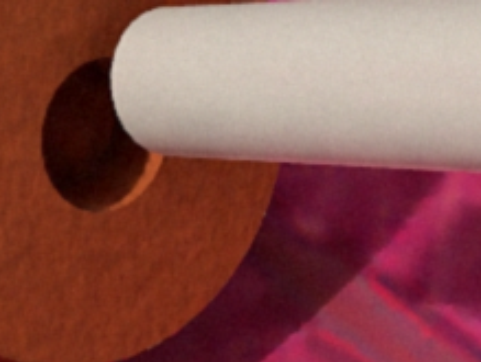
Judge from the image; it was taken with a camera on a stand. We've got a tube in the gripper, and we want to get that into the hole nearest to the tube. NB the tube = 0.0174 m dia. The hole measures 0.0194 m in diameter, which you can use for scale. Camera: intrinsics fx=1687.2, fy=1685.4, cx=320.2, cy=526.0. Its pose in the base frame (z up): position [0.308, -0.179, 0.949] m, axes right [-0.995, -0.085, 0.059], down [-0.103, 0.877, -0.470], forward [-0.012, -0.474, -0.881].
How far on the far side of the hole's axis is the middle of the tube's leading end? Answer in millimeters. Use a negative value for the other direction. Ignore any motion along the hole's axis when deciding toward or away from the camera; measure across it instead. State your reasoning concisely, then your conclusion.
Leading end at x=169, y=82, hole at x=106, y=135
Gap along the axis ≈ 9.3 mm
Pushed straight in, it lands at x=123, y=70
Its miss has a component of 1.4 px farther from the camera
Scale that way ≈ 6.44 px/mm
Offset = 1.4 / 6.44 = 0.2 mm
Answer: 0.2
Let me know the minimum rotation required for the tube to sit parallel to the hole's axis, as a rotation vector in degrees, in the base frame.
[-6, -5, -4]
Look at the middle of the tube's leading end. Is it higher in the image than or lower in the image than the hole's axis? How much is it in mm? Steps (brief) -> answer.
Leading end at x=169, y=82, hole at x=106, y=135
Gap along the axis ≈ 9.3 mm
Pushed straight in, it lands at x=123, y=70
Its miss has a component of 68.1 px up in the image
Scale that way ≈ 8.13 px/mm
Offset = 68.1 / 8.13 = 8.4 mm
Answer: Higher, 8.4 mm
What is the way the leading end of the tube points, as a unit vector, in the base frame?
[0.69, -0.44, -0.57]
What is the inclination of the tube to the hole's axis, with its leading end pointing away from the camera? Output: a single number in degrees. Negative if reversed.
2
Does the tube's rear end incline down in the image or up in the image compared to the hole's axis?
Up
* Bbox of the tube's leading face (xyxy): [111, 7, 224, 155]
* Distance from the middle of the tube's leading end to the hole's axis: 8.4 mm
